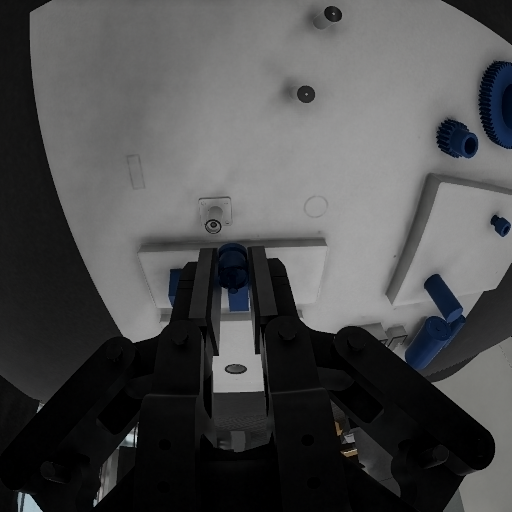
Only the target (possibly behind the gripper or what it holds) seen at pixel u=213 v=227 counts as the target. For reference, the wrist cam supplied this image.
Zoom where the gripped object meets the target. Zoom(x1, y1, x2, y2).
zoom(170, 200, 290, 320)
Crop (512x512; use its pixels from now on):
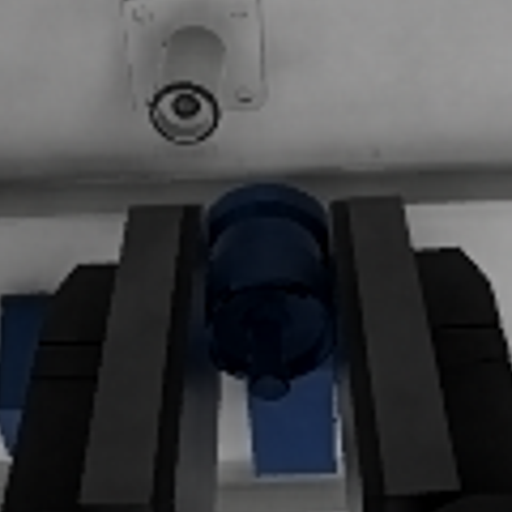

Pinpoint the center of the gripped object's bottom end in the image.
(266, 238)

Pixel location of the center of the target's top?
(184, 115)

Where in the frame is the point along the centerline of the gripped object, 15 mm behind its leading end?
(267, 335)

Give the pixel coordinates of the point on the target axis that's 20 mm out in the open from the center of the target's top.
(169, 214)

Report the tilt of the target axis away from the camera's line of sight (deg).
31°

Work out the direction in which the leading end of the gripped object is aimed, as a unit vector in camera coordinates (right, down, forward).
[-0.07, -0.60, 0.80]

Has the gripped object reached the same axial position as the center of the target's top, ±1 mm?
no

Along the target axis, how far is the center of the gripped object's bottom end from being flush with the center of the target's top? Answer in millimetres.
21.4 mm

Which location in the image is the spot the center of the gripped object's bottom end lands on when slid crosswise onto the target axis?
(167, 222)

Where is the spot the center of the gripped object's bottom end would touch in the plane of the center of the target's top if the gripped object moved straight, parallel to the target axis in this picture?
(269, 129)

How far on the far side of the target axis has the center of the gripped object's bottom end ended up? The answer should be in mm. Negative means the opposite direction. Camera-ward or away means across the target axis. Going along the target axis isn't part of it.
0.9

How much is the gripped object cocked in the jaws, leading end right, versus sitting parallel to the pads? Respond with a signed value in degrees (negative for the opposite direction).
0

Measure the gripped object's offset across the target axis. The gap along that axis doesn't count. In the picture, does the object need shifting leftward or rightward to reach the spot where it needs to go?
It needs shifting leftward.
